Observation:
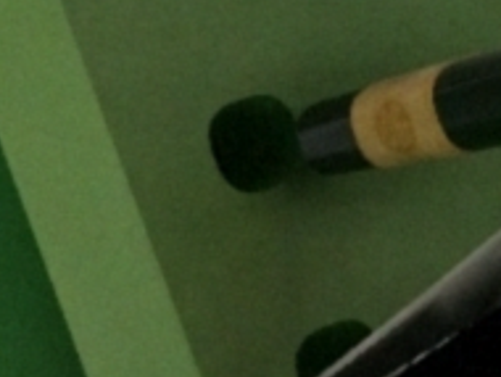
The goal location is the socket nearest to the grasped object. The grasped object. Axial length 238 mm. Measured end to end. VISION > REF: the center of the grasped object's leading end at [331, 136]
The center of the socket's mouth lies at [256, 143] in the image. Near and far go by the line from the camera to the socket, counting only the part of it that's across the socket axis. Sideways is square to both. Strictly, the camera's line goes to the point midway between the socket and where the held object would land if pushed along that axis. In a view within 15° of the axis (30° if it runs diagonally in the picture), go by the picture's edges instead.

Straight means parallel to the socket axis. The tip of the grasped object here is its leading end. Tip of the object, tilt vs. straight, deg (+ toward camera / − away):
-8.1°
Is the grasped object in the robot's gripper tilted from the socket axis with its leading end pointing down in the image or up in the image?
Up
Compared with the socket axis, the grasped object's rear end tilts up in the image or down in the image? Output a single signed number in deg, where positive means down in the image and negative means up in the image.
3.5
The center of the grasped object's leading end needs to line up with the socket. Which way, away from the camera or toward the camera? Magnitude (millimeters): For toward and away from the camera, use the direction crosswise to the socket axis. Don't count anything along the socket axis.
Toward, 5.9 mm
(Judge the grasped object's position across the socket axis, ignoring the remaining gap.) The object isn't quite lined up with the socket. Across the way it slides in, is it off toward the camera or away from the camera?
away
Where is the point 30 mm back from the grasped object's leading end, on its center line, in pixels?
[445, 109]
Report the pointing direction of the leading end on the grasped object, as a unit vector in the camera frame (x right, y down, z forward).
[-0.44, 0.17, 0.88]
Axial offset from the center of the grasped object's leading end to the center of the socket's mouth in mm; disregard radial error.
1.7 mm
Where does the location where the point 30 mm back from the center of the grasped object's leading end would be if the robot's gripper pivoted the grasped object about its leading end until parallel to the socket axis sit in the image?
[479, 66]
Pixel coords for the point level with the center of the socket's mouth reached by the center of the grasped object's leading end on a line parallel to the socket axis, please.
[324, 140]
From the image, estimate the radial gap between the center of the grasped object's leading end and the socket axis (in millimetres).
6.4 mm
